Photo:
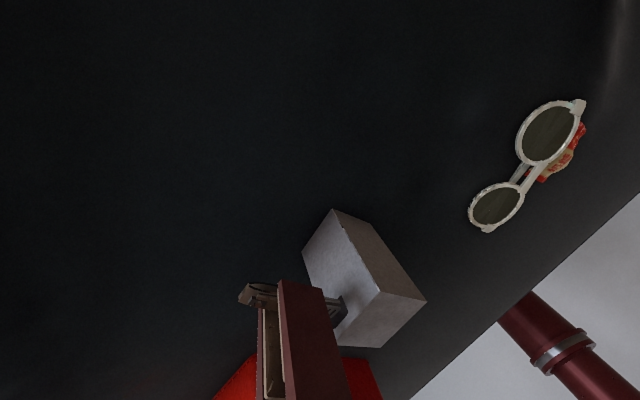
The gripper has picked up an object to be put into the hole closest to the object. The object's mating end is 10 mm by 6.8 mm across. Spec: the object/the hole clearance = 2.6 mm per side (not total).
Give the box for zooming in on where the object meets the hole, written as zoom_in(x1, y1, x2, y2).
zoom_in(290, 230, 390, 330)
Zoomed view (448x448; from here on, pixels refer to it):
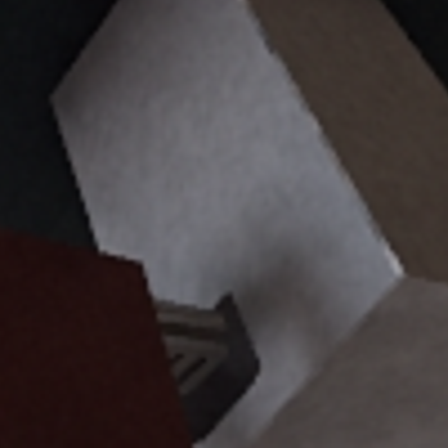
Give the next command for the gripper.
Turn the object 6 degrees counterclockwise, as seen from its back end. Then push it straight in.
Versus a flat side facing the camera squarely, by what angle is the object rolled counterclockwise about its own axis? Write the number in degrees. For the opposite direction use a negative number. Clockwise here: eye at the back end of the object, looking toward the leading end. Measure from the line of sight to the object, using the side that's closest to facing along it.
36
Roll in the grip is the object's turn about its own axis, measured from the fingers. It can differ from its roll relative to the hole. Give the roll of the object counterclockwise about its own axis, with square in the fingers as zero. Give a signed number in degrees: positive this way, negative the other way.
0
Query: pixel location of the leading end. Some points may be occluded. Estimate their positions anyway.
[206, 353]
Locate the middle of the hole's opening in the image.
[212, 368]
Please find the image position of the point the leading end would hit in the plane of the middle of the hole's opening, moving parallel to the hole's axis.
[222, 355]
